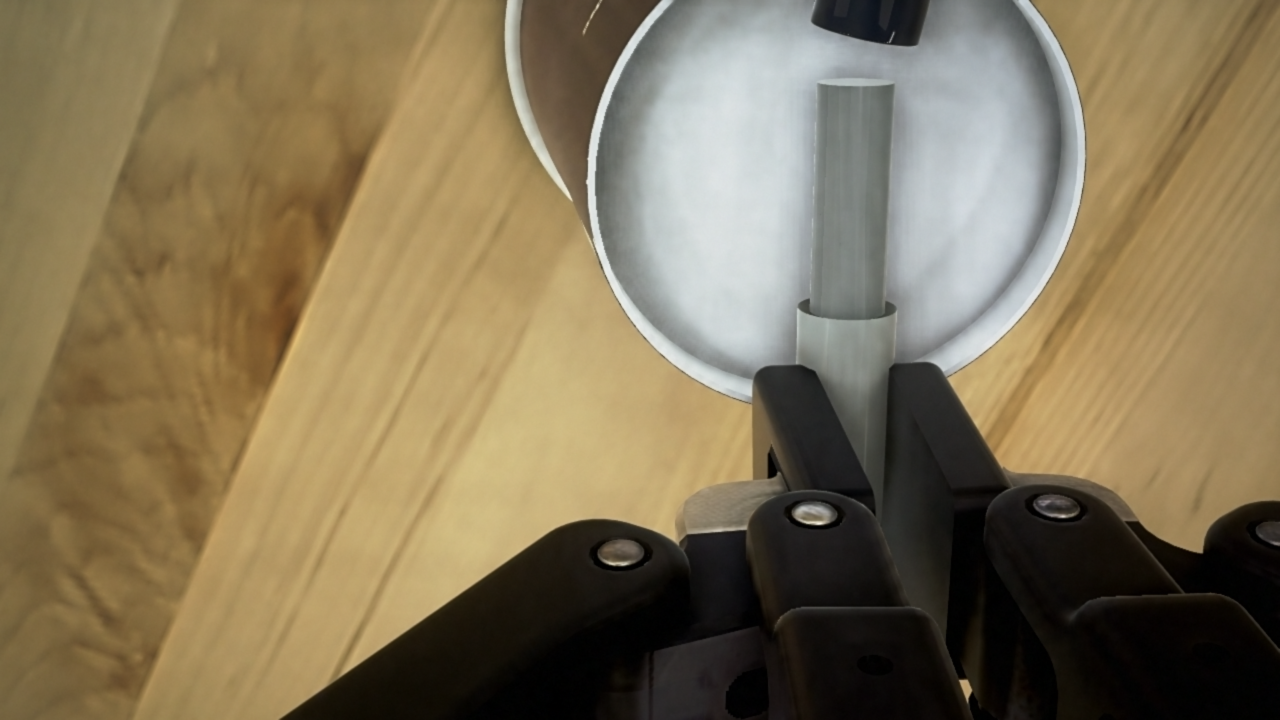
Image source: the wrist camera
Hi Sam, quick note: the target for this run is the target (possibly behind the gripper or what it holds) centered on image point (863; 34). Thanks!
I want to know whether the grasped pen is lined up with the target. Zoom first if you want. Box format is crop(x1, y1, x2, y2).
crop(680, 0, 1100, 420)
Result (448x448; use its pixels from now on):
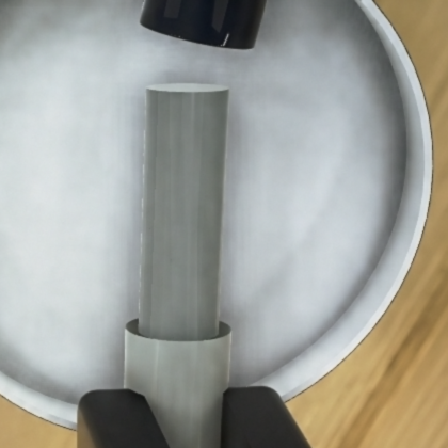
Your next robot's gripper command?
Tilt the grasped pen's tail end 12° left, pivoting on its leading end. Shift the grasped pen 1.9 mm towards the camera. Then slide it straight in.
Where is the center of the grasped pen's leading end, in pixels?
(187, 87)
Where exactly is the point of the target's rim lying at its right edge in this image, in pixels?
(244, 47)
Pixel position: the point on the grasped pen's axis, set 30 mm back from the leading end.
(177, 356)
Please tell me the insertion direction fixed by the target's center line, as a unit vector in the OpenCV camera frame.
[0.19, -0.92, -0.35]
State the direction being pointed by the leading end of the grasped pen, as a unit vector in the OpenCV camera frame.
[-0.01, -0.96, -0.29]
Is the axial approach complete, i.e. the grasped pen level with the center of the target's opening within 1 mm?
No
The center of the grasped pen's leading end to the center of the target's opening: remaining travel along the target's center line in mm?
5.6 mm
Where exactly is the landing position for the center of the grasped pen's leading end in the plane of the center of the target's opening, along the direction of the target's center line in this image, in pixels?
(200, 35)
